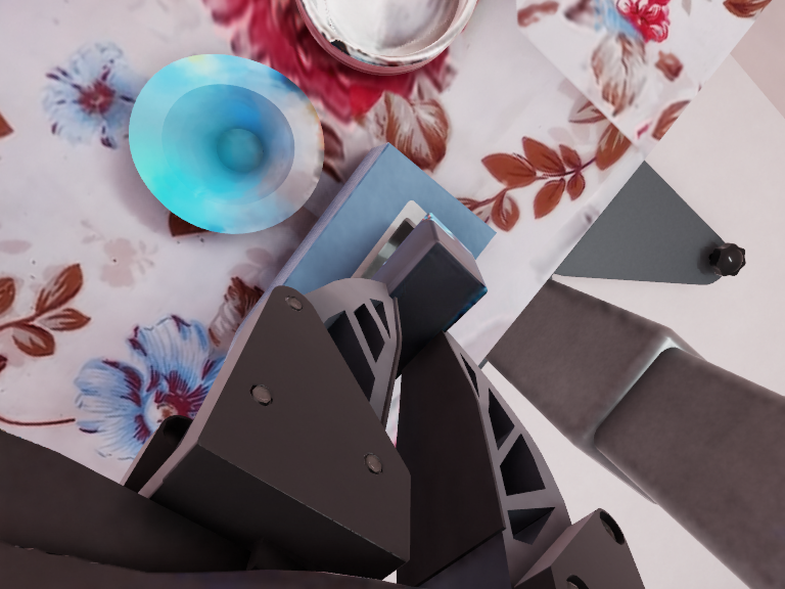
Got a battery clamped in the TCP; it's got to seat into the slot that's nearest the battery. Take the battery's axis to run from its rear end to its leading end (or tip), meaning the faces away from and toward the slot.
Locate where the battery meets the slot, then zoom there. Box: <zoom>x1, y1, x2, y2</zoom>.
<zoom>260, 110, 570, 420</zoom>
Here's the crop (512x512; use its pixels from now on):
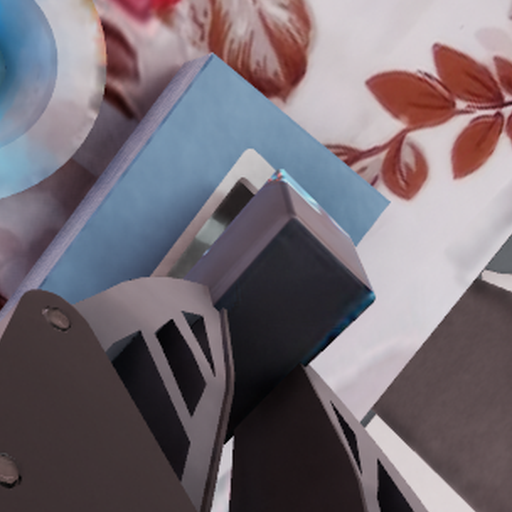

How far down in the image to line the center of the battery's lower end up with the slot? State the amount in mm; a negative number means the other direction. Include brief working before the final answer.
Leading end at (238, 288), slot at (210, 304)
Gap along the axis ≈ 9.3 mm
Pushed straight in, it lands at (229, 278)
Its miss has a component of 25.6 px up in the image
Scale that way ≈ 5.16 px/mm
Offset = 25.6 / 5.16 = 5.0 mm
Final answer: 5.0

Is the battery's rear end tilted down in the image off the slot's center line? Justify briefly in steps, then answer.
Leading end at (238, 288)
20 mm back along its center line: (243, 339)
If it were straight, that would be at (263, 313)
The difference has a component of 25.8 px down in the image
At about 6.15 px/mm, that's 25.8 / 6.15 = 4.2 mm
Its rear end leans asin(4.2 / 20) = 12° that way, so its leading end points up in the image
Final answer: yes

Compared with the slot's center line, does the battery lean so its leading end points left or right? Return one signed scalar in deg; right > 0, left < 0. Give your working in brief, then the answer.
Leading end at (238, 288)
20 mm back along its center line: (243, 339)
If it were straight, that would be at (263, 313)
The difference has a component of 18.6 px left
At about 6.19 px/mm, that's 18.6 / 6.19 = 3.0 mm
Its rear end leans asin(3.0 / 20) = 9° that way, so its leading end points right
Final answer: 9

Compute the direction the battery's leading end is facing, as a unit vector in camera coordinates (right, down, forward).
[-0.02, -0.42, 0.91]

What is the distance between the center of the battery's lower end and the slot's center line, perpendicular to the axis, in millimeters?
6.1 mm
